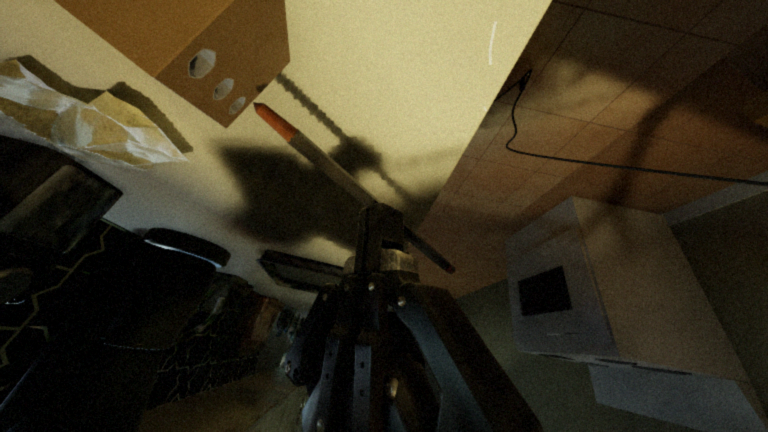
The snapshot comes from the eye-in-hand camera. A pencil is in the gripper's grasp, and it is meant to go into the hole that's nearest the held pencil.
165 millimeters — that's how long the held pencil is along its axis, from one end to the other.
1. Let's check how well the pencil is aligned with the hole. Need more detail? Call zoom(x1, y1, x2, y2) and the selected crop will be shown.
zoom(190, 0, 340, 150)
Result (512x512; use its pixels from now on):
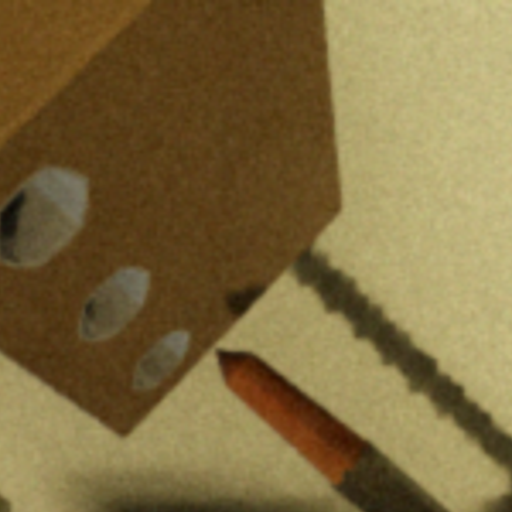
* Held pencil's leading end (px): (214, 348)
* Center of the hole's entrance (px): (115, 304)
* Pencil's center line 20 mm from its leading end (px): (361, 473)
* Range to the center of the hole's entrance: 11.2 cm
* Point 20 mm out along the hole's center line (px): (278, 443)
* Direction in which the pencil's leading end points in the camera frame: [-0.64, -0.54, -0.55]
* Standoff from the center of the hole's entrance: 8.1 mm
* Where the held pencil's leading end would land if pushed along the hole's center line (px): (149, 291)
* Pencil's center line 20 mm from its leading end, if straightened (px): (359, 475)
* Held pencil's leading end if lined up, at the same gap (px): (184, 364)
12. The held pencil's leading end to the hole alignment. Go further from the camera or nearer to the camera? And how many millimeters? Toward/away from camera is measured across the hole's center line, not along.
Nearer, 3.8 mm
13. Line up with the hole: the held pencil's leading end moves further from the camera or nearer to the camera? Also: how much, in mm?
Nearer, 3.8 mm
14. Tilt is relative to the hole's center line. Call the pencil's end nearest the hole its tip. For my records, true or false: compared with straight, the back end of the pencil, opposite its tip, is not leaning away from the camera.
False
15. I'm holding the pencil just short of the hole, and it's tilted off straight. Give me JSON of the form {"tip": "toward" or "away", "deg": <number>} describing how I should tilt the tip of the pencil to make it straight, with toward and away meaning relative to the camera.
{"tip": "away", "deg": 13}
